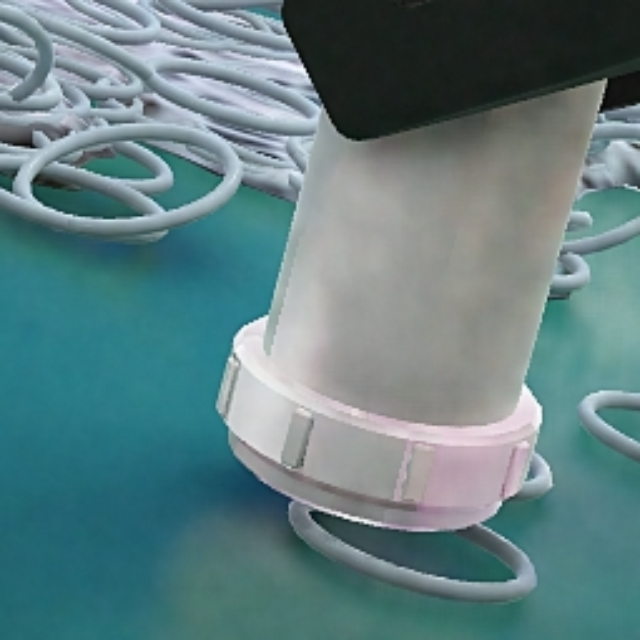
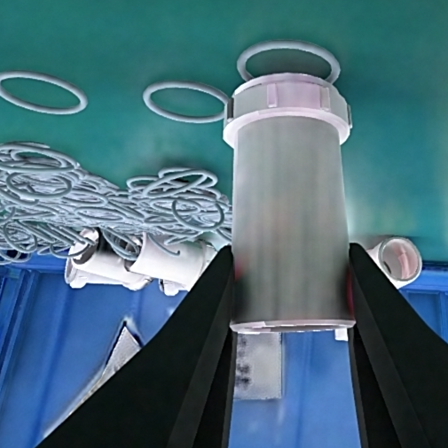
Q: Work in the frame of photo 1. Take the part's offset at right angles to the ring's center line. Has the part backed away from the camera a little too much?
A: Yes

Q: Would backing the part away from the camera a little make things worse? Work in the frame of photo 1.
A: Yes

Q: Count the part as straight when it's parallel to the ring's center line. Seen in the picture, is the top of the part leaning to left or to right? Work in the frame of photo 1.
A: left

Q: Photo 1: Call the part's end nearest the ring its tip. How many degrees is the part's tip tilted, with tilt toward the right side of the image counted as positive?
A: 2°

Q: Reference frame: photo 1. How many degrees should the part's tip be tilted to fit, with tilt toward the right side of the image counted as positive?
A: -2°

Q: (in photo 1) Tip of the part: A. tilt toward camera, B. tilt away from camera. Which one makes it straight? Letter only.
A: A

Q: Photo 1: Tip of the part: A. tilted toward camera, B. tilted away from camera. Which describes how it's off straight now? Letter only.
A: B

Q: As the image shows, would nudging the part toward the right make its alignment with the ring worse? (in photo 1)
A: No
